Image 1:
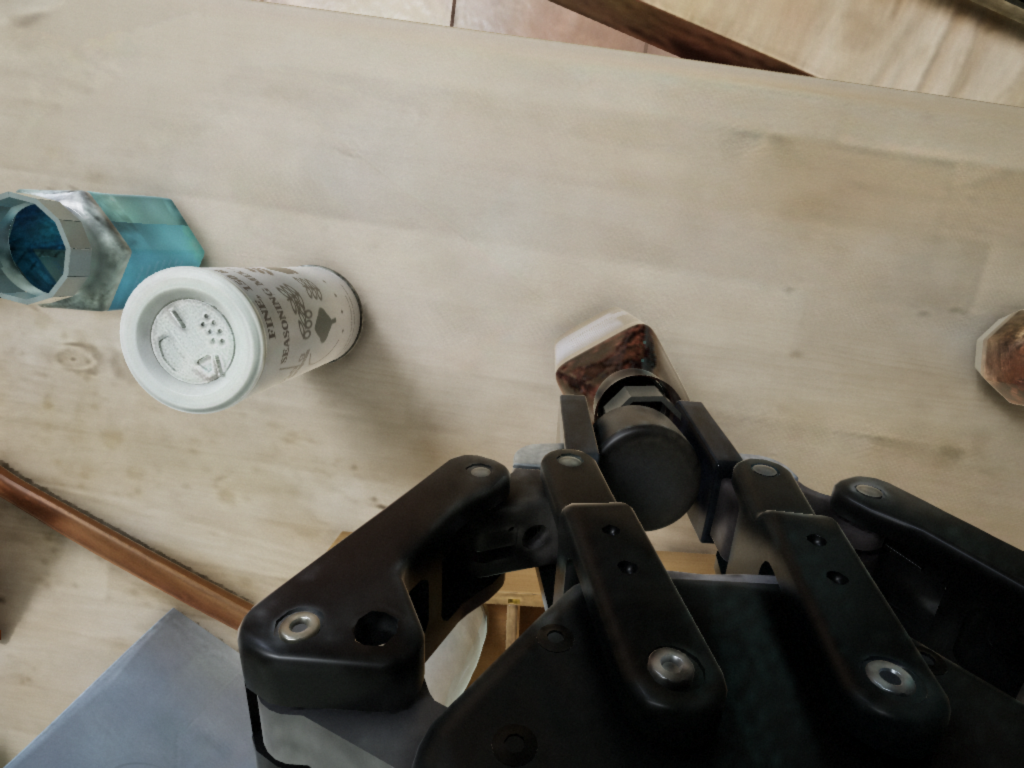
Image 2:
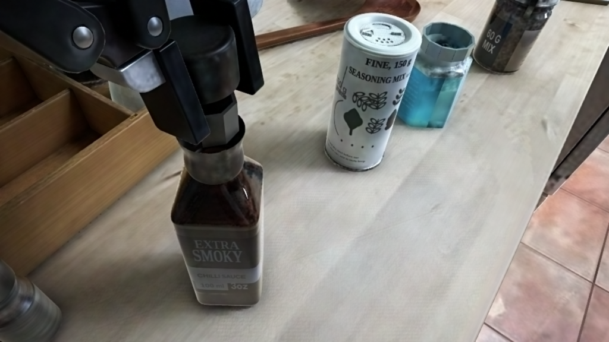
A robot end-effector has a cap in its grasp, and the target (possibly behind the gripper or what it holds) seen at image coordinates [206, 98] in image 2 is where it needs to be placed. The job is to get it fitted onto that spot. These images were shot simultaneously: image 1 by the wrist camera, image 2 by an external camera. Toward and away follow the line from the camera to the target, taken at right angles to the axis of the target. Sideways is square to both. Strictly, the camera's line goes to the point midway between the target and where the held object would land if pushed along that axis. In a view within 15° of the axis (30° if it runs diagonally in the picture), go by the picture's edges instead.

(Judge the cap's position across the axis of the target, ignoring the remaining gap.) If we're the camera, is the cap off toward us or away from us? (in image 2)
away from us

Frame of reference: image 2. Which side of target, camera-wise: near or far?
Far.

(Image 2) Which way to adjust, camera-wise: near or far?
Near.

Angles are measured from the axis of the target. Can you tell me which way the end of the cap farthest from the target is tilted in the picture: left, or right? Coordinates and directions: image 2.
Left

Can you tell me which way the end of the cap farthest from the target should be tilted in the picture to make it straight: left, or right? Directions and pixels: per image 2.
Right

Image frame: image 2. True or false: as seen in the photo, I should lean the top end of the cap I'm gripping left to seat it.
False
